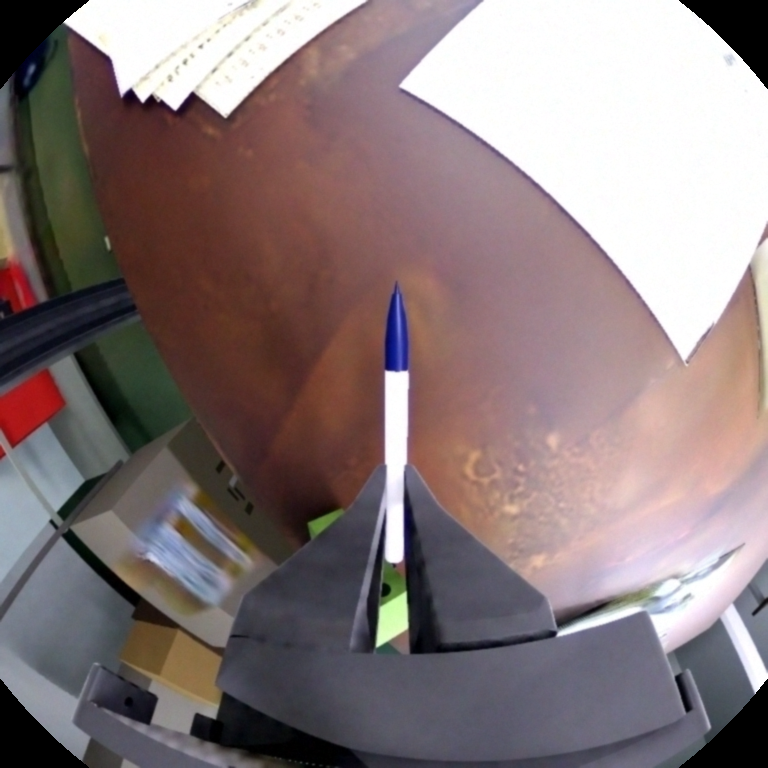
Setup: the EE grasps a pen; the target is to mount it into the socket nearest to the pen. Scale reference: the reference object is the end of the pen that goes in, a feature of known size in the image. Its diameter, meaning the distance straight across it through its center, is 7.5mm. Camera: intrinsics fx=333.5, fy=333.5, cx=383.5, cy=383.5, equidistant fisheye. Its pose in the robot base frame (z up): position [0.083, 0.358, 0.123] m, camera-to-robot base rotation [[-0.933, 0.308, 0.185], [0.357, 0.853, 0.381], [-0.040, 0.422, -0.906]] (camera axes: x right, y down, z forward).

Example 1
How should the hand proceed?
Swing the pen's rear end 11° closer to the camera, pivoting on its leading end. Move the pen 5.3 mm left. Then push it straight in.
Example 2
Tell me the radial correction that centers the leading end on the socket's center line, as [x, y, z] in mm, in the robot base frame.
[4.9, -1.8, -0.1]
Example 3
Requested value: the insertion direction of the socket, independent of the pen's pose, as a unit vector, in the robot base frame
[0.35, 0.94, 0.00]
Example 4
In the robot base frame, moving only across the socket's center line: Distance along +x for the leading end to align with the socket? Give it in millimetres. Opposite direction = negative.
+4.9
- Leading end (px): x=394, y=556
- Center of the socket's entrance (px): x=382, y=589
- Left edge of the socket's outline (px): x=373, y=589
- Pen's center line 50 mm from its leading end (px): x=395, y=452
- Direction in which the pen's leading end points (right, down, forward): [0.00, 0.97, 0.25]
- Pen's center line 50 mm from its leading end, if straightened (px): x=395, y=467
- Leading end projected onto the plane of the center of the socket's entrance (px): x=393, y=590
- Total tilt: 11°
